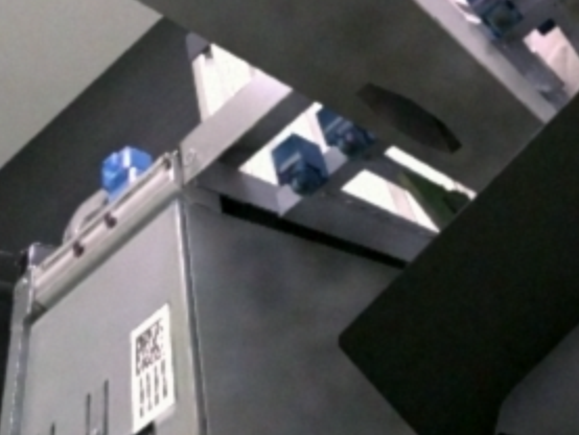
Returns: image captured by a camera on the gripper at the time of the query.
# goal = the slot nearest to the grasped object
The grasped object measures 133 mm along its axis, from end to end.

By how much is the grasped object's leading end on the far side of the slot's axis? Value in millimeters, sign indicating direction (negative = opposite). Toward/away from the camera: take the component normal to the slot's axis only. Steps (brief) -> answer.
Leading end at [435, 185], slot at [415, 122]
Gap along the axis ≈ 10.0 mm
Pushed straight in, it lands at [418, 151]
Its miss has a component of 27.7 px farther from the camera
Scale that way ≈ 2.88 px/mm
Offset = 27.7 / 2.88 = 9.6 mm
So: 9.6

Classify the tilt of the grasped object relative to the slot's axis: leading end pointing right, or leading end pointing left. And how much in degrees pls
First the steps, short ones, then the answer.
Leading end at [435, 185]
10 mm back along its center line: [463, 220]
If it were straight, that would be at [453, 223]
The difference has a component of 10.9 px right
At about 5.01 px/mm, that's 10.9 / 5.01 = 2.2 mm
Its back end leans asin(2.2 / 10) = 13° that way, so its leading end points left
So: 13 deg left

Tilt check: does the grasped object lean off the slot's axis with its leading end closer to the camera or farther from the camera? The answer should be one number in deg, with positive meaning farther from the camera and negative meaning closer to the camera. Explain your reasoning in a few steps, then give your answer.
If it were straight, the grasped object would be seen about 57° from end-on
It's seen about 65° from end-on
Its back end leans 65 - 57 = 8° farther from the camera, so its leading end points closer to the camera
So: -8
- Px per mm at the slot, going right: 4.8
